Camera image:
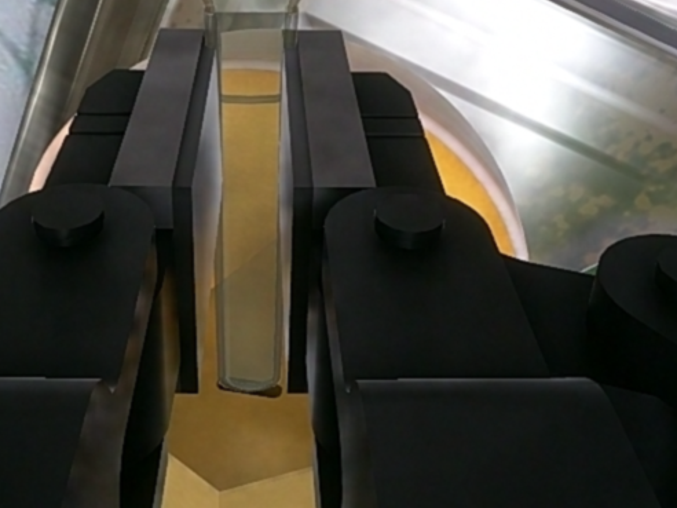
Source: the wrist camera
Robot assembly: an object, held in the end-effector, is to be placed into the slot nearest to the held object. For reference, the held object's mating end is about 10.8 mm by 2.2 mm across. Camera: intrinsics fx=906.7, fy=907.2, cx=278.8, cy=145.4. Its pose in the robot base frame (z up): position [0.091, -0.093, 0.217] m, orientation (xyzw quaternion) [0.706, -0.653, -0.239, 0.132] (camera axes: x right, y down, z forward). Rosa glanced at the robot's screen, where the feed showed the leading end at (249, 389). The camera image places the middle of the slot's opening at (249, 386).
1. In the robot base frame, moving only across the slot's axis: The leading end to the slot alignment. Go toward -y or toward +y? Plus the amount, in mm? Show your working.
Move to the right ≈ 0.0 mm, along [0.00, -0.98, -0.18]
Move further from the camera ≈ 6.9 mm, along [0.00, 0.18, -0.98]
y: 0.0 × -0.98 + 6.9 × 0.18 = 1.2 mm
Answer: 1.2 mm +y
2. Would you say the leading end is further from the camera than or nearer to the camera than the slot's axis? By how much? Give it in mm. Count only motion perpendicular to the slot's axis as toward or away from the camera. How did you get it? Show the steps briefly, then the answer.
Leading end at (249, 389), slot at (249, 386)
Gap along the axis ≈ 6.5 mm
Pushed straight in, it lands at (248, 415)
Its miss has a component of 28.6 px nearer to the camera
Scale that way ≈ 4.15 px/mm
Offset = 28.6 / 4.15 = 6.9 mm
Answer: 6.9 mm nearer
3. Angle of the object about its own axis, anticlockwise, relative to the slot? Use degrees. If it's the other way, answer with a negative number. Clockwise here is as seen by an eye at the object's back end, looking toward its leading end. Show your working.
Across its leading end, its midline runs from (227, 389) to (271, 388)
Matched to the slot, that would run from (227, 385) to (271, 393)
So it's rolled about 13° anticlockwise
Answer: 13
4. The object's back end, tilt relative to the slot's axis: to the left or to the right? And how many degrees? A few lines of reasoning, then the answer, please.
Leading end at (249, 389)
50 mm back along its center line: (250, 215)
If it were straight, that would be at (254, 142)
The difference has a component of 3.1 px to the left
At about 7.16 px/mm, that's 3.1 / 7.16 = 0.4 mm
Its back end leans asin(0.4 / 50) = 0° that way
Answer: 0°
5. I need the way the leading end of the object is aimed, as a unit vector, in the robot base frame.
[-0.95, 0.05, -0.30]
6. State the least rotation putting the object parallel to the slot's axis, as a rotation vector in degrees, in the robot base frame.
[0, 18, 3]
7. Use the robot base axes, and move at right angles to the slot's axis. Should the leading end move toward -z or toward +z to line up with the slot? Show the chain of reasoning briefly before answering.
Move to the right ≈ 0.0 mm, along [0.00, -0.98, -0.18]
Move further from the camera ≈ 6.9 mm, along [0.00, 0.18, -0.98]
z: 0.0 × -0.18 + 6.9 × -0.98 = -6.8 mm
Answer: -z
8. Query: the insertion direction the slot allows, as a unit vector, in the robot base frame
[-1.00, 0.00, 0.00]
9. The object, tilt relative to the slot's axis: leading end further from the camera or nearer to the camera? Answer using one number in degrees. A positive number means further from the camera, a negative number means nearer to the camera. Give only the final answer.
18
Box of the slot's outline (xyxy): [216, 376, 281, 398]
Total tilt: 18°
